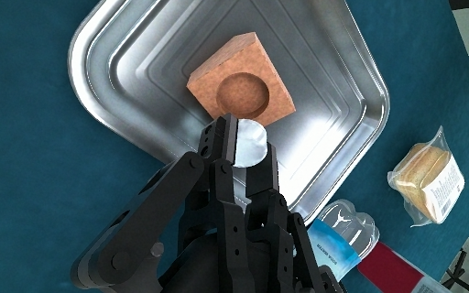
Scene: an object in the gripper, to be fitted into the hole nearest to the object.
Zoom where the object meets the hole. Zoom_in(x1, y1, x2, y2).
zoom_in(150, 40, 310, 200)
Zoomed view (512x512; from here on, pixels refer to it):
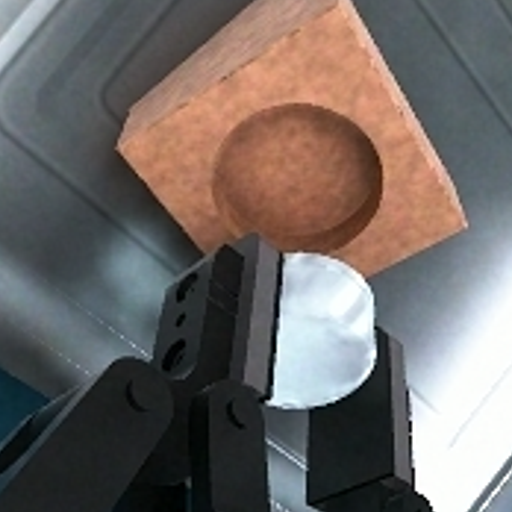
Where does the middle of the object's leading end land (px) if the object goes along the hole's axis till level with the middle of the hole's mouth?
x=297, y=270
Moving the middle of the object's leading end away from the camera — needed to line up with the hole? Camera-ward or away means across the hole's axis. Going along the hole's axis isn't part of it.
no
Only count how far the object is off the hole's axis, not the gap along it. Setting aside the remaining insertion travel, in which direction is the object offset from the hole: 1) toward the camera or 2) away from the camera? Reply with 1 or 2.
2
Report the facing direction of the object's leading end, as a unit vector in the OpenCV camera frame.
[0.00, -0.75, 0.66]
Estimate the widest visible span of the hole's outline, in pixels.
173 px
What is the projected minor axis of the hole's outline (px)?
155 px
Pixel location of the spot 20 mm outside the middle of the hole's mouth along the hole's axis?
x=297, y=236
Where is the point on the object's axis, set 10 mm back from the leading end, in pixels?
x=299, y=341
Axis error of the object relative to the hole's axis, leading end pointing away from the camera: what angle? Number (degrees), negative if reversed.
-9
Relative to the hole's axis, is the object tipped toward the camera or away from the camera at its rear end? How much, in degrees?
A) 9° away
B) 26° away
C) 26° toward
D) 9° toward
A
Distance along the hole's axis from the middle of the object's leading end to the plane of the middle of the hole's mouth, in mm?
14 mm
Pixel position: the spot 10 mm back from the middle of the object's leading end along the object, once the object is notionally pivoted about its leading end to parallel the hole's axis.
x=298, y=335
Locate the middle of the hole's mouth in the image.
x=296, y=186
